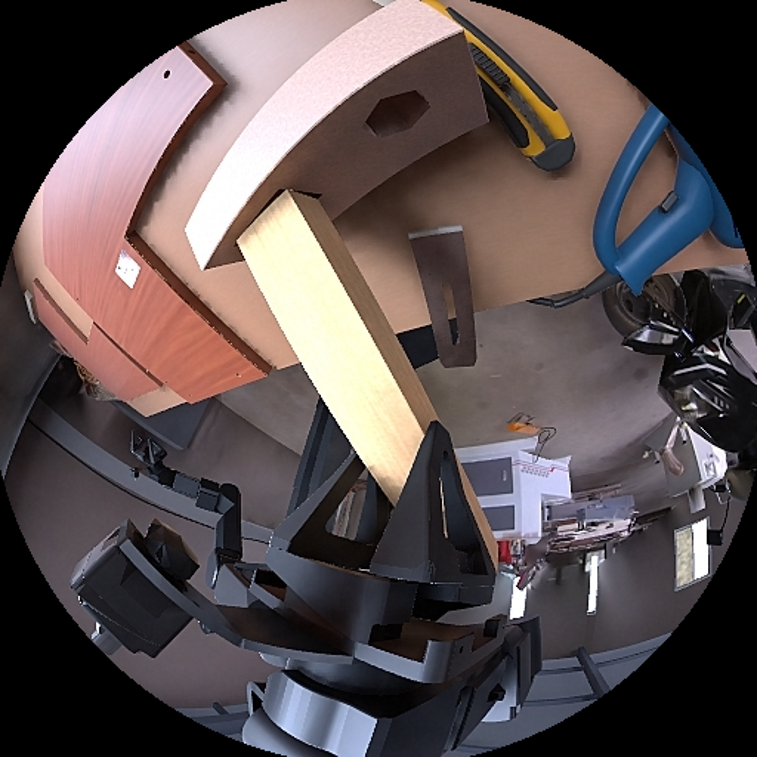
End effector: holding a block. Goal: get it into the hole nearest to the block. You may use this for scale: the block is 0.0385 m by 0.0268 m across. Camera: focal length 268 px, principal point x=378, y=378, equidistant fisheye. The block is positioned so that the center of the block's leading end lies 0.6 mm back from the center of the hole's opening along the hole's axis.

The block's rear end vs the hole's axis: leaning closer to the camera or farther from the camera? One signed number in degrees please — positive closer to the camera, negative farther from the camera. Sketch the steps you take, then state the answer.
If it were straight, the block would be seen about 62° from end-on
It's seen about 61° from end-on
Its rear end leans 62 - 61 = 1° closer to the camera, so its leading end points farther from the camera
Final answer: 1

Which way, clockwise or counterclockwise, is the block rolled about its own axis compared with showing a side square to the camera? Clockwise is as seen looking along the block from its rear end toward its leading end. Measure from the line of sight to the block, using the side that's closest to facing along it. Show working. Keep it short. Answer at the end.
Across its leading end, its midline runs from x=253, y=240 to x=303, y=193
Square to the camera, that would run from x=243, y=237 to x=310, y=200
So it's rolled about 30° counterclockwise
Final answer: counterclockwise

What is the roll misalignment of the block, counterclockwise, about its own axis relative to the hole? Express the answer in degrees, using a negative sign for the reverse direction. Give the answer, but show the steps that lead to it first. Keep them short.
Across its leading end, its midline runs from x=253, y=240 to x=303, y=193
Matched to the hole, that would run from x=257, y=240 to x=299, y=192
So it's rolled about 9° clockwise
Final answer: -9

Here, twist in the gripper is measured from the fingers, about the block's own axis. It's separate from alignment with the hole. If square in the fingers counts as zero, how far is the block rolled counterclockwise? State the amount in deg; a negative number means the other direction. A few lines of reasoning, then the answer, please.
Across its leading end, its midline runs from x=253, y=240 to x=303, y=193
Square in the fingers, that would run from x=257, y=240 to x=299, y=192
So it's rolled about 9° clockwise
Final answer: -9
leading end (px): x=276, y=218
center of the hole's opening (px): x=276, y=218
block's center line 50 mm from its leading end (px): x=321, y=298
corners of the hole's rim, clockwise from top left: x=279, y=188, x=322, y=194, x=275, y=241, x=233, y=246
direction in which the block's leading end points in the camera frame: [-0.48, -0.85, -0.20]
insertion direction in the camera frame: [-0.48, -0.85, -0.22]
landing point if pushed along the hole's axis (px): x=276, y=217
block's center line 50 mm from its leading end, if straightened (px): x=321, y=298
